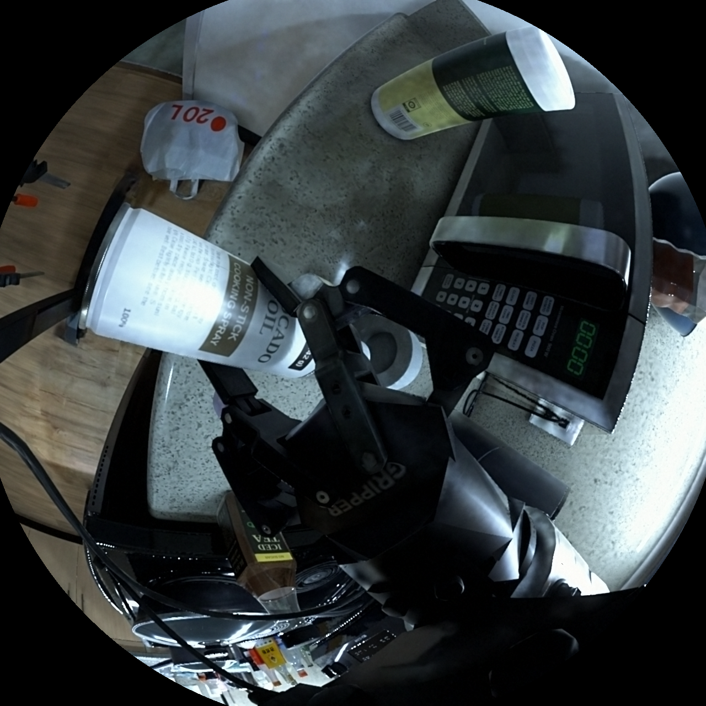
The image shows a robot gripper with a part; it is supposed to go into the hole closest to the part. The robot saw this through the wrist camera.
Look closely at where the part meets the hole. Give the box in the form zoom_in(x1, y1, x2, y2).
zoom_in(170, 220, 440, 490)
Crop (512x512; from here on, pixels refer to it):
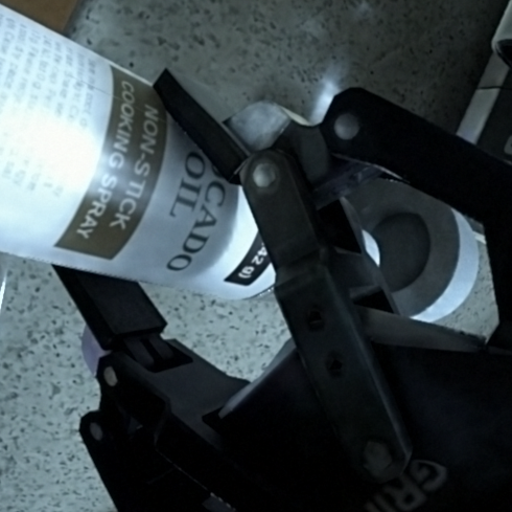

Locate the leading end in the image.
[350, 261]

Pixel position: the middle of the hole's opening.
[385, 246]

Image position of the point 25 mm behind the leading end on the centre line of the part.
[320, 250]

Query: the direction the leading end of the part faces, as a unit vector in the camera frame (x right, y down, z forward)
[0.51, 0.20, 0.84]

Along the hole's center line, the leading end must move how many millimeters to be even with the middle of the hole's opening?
4.2 mm

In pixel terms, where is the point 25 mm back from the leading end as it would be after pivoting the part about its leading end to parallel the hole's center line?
[325, 254]

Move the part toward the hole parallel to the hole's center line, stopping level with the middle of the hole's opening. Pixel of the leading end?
[354, 262]

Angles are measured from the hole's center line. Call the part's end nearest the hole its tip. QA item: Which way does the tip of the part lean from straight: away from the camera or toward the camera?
The tip leans 7° toward the camera.

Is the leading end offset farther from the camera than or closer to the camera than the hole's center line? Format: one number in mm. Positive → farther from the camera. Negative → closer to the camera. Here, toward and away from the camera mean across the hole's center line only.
11.9

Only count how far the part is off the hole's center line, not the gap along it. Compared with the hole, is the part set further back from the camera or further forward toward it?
Further back

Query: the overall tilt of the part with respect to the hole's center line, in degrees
7
